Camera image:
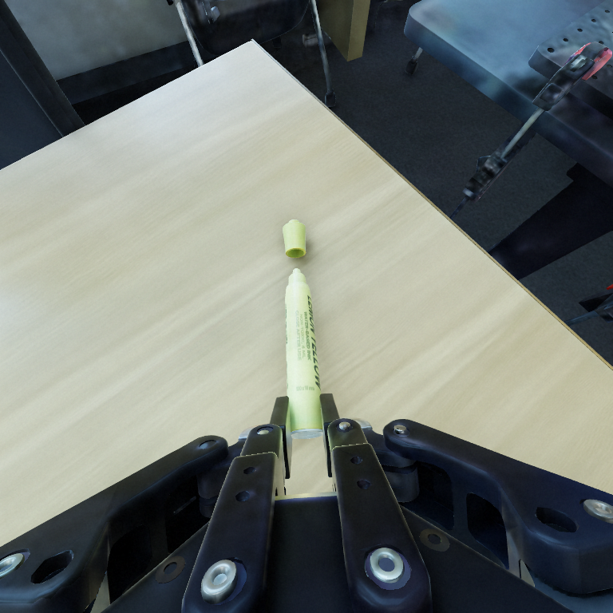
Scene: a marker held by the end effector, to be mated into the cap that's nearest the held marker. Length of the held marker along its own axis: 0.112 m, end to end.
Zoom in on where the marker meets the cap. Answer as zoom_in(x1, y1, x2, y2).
zoom_in(230, 220, 350, 340)
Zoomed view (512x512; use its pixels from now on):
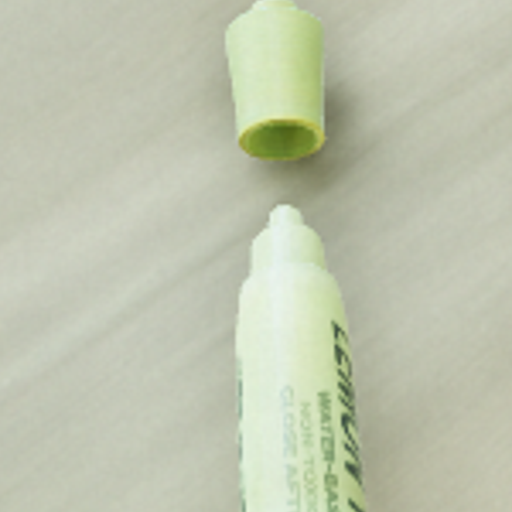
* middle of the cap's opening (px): (281, 140)
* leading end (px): (284, 207)
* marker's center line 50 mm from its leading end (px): (300, 457)
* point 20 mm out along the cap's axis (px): (288, 242)
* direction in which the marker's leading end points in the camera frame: [-0.07, -0.80, 0.59]
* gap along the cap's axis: 17.4 mm
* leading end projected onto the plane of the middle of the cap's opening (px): (279, 116)
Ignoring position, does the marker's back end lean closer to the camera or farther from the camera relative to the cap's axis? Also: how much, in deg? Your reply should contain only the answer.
closer, 19.0 degrees
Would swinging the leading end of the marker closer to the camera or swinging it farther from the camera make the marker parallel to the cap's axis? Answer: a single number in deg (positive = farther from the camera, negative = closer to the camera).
-19.0
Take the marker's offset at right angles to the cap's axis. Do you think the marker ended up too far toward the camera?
Yes
